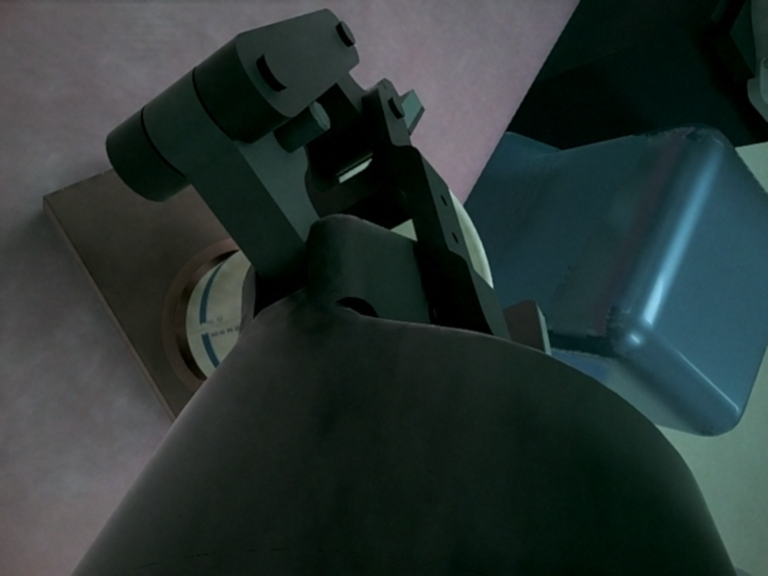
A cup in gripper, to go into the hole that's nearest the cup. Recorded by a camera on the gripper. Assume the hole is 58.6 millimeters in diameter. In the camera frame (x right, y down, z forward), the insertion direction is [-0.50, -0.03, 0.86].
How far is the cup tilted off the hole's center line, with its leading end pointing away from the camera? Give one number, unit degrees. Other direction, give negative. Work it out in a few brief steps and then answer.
Leading end at (250, 326)
10 mm back along its center line: (266, 322)
If it were straight, that would be at (259, 329)
The difference has a component of 5.3 px farther from the camera
At about 2.67 px/mm, that's 5.3 / 2.67 = 2.0 mm
Its rear end leans asin(2.0 / 10) = 12° that way, so its leading end points closer to the camera
Answer: -12
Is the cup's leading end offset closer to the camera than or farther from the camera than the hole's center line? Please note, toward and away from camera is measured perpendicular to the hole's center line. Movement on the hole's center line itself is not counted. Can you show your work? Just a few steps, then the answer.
Leading end at (250, 326), hole at (252, 322)
Gap along the axis ≈ 11.0 mm
Pushed straight in, it lands at (242, 324)
Its miss has a component of 9.2 px closer to the camera
Scale that way ≈ 2.49 px/mm
Offset = 9.2 / 2.49 = 3.7 mm
Answer: closer
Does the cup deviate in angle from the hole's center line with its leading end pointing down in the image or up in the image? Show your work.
Leading end at (250, 326)
10 mm back along its center line: (266, 322)
If it were straight, that would be at (259, 329)
The difference has a component of 8.0 px up in the image
At about 2.8 px/mm, that's 8.0 / 2.8 = 2.9 mm
Its rear end leans asin(2.9 / 10) = 17° that way, so its leading end points down in the image
Answer: down
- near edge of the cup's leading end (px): (187, 305)
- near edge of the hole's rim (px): (178, 302)
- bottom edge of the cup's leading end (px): (241, 396)
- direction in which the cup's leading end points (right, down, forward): [-0.71, 0.19, 0.68]
